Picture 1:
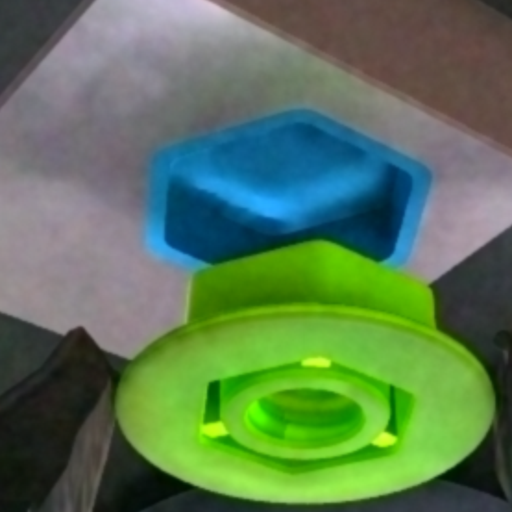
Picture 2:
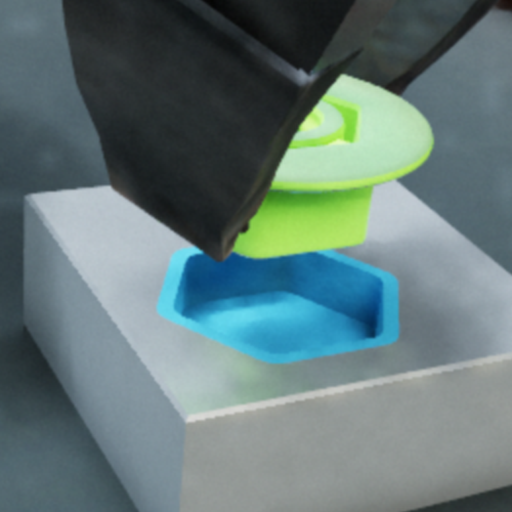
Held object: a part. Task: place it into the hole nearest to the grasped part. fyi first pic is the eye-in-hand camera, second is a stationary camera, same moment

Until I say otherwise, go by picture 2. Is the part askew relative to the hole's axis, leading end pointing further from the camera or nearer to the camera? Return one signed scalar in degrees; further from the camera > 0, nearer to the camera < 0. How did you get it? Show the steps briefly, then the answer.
If it were straight, the part would be seen about 65° from end-on
It's seen about 65° from end-on
Its back end leans 65 - 65 = 0°
Answer: 0

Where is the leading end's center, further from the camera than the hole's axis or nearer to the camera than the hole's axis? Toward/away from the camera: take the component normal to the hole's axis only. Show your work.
Picture 2: leading end at (263, 208), hole at (282, 294)
Picture 1: leading end at (305, 316), hole at (285, 211)
Let g be the gap along the axis, d the offset away from picture 2's camera, and s the offset to the right in picture 2
s ≈ -3.2 mm
In picture 2 it looks 9.6 mm out along the axis: 0.88 g + 0.48 d + 0.01 s = 9.6
In picture 1 it looks 1.9 mm across the axis (right is positive): -0.91 d - 0.42 s = 1.9
Solving: g = 11.3 mm, d = -0.6 mm
Answer: Nearer

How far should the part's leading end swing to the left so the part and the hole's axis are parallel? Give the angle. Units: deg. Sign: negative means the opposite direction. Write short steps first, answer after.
Leading end at (263, 208)
10 mm back along its center line: (271, 128)
If it were straight, that would be at (271, 129)
The difference has a component of 0.5 px to the left
At about 8.86 px/mm, that's 0.5 / 8.86 = 0.1 mm
Its back end leans asin(0.1 / 10) = 1° that way, so its leading end points to the right
Answer: 1

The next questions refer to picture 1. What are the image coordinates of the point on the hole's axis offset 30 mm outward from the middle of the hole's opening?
(286, 467)

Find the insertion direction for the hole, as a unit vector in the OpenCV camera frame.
[-0.01, -0.80, 0.60]

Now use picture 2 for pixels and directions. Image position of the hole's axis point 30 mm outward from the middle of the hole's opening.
(308, 58)

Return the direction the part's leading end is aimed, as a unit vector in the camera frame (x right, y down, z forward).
[-0.12, 0.87, 0.47]

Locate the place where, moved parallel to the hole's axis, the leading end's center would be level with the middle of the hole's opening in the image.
(255, 293)

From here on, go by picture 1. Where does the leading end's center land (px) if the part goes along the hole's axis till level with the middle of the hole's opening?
(304, 226)
